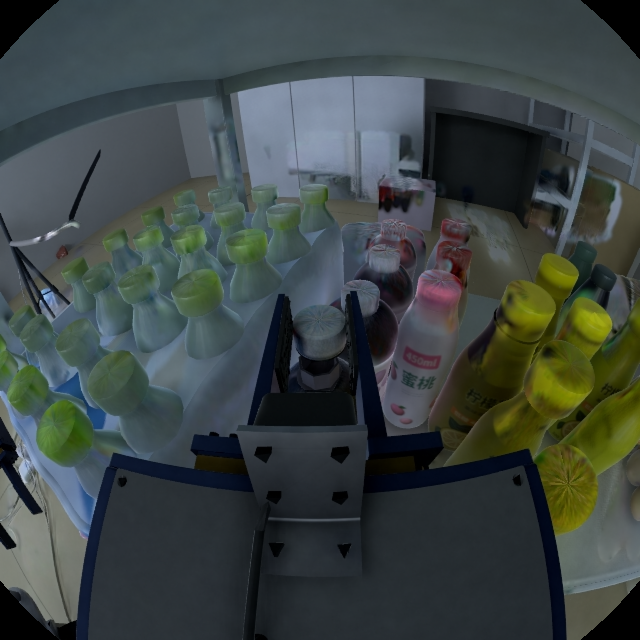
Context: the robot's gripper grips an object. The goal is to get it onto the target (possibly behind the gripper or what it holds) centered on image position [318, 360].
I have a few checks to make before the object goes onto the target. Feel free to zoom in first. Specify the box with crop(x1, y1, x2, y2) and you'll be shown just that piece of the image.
crop(260, 290, 360, 390)
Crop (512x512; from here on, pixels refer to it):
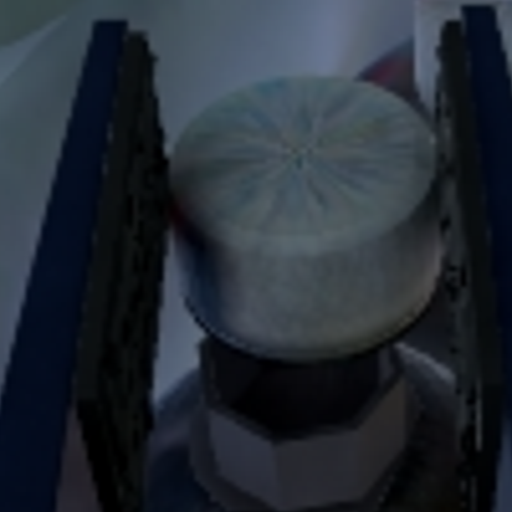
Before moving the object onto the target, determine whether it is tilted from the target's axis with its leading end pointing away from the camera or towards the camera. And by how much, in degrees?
0°
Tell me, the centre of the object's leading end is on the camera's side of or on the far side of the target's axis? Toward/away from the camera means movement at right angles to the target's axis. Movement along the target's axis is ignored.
far side
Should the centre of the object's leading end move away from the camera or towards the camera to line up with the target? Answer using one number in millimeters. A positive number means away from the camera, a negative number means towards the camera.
-4.8
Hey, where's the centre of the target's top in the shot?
[299, 359]
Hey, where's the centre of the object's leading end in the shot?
[310, 266]
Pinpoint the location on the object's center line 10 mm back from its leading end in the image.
[305, 207]
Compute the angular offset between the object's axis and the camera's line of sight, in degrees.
44
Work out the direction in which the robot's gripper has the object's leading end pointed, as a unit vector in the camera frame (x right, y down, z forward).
[0.07, 0.74, 0.67]
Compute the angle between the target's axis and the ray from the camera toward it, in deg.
40
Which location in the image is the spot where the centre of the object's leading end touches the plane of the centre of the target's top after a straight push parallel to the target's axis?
[316, 328]
